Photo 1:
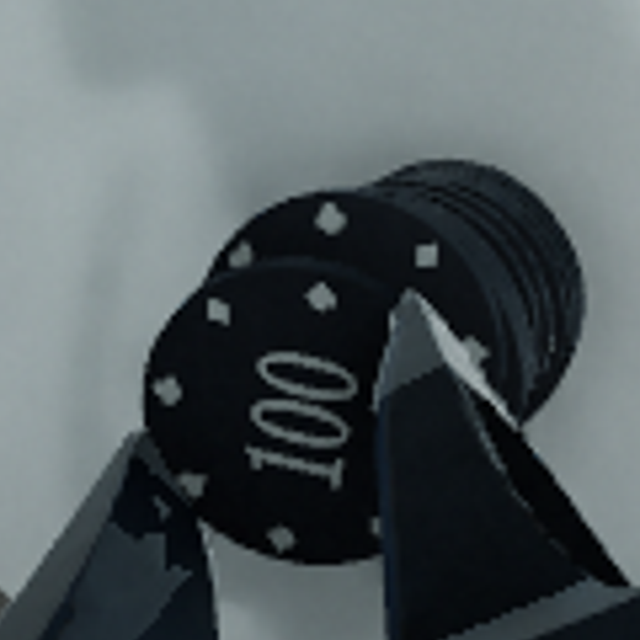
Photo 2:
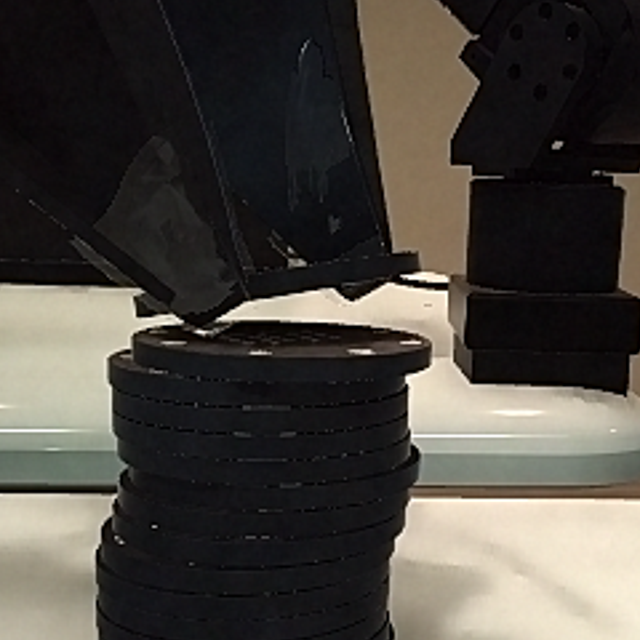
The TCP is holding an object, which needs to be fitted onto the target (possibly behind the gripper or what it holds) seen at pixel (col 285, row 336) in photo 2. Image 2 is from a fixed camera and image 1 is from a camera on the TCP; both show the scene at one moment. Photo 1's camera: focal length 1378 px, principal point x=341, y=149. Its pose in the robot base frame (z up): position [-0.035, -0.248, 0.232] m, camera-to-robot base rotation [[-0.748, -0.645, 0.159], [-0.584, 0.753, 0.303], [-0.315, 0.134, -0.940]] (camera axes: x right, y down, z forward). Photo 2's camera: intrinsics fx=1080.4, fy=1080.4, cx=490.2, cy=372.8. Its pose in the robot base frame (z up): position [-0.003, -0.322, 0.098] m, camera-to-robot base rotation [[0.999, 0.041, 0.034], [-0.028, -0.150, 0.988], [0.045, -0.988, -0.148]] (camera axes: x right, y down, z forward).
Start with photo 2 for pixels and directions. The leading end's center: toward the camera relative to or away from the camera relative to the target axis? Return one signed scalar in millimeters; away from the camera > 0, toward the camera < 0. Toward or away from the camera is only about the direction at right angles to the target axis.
6

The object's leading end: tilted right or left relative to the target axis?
right

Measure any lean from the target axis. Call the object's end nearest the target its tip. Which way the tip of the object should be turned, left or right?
It should be turned to the left.

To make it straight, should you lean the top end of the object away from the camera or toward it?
toward
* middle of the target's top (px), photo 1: x=341, y=351
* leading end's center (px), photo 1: x=306, y=409
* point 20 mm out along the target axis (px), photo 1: x=282, y=402
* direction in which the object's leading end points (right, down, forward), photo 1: [0.19, -0.31, 0.93]
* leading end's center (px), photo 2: x=282, y=295
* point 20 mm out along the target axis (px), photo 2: x=288, y=182
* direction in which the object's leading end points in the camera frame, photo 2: [0.16, 0.98, 0.10]
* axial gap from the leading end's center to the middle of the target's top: 5 mm
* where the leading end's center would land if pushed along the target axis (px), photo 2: x=282, y=330
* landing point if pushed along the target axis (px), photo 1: x=320, y=396

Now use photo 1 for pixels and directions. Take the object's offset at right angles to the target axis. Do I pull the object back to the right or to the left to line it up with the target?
right

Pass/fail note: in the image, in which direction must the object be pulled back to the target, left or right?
Right

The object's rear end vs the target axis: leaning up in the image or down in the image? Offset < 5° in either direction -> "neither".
down

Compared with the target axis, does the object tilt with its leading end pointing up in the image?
yes
